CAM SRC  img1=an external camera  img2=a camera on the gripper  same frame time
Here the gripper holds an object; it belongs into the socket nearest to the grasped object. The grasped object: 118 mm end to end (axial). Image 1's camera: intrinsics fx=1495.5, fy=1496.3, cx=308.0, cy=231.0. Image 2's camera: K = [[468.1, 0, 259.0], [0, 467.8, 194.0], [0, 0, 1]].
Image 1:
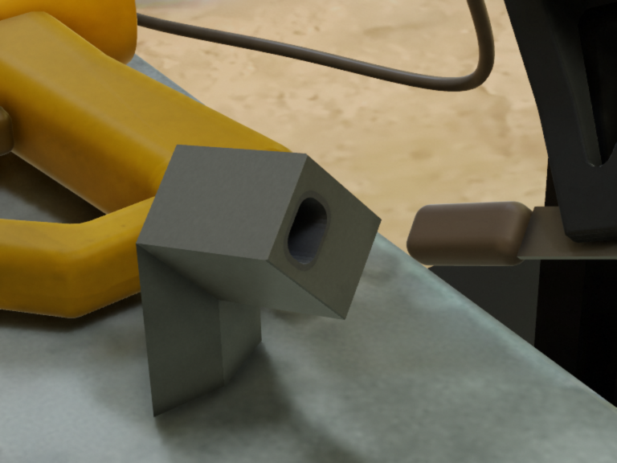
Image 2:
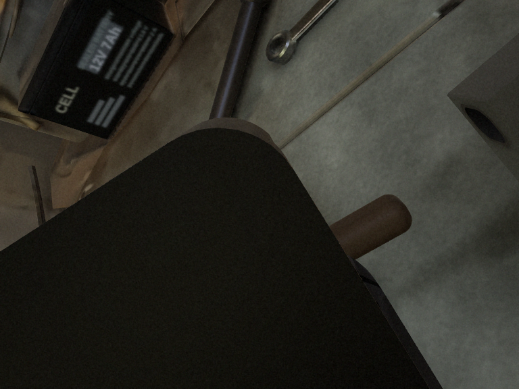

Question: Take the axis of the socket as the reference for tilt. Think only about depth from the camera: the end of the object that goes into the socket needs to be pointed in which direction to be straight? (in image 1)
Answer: Toward the camera
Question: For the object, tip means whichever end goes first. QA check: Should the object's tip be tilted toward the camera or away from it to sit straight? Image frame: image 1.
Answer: The tip should be tilted 10° toward the camera.
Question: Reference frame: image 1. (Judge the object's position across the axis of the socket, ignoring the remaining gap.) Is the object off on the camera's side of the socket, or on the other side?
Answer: the other side
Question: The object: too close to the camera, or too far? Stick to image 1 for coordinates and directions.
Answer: Too far
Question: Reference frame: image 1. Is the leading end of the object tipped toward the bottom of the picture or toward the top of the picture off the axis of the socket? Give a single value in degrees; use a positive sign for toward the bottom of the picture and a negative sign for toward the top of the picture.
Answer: 5
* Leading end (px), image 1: x=417, y=235
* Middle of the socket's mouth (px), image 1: x=307, y=230
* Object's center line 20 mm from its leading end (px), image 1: x=481, y=234
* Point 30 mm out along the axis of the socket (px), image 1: x=406, y=241
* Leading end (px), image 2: x=405, y=206
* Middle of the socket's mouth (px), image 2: x=484, y=124
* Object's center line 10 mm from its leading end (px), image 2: x=373, y=224
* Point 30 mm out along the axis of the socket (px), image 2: x=396, y=195
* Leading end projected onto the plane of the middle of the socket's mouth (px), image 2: x=495, y=134
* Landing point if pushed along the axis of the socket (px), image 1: x=318, y=224
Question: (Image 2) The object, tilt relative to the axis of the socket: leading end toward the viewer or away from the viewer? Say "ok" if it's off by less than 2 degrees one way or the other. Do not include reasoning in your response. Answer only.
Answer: Away
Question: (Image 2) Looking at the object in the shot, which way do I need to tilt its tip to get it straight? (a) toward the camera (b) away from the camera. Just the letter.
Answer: a
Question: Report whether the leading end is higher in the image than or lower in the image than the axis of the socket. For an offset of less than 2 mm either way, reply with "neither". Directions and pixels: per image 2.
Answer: Lower
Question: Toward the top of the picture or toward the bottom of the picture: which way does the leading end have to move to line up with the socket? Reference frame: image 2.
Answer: Up
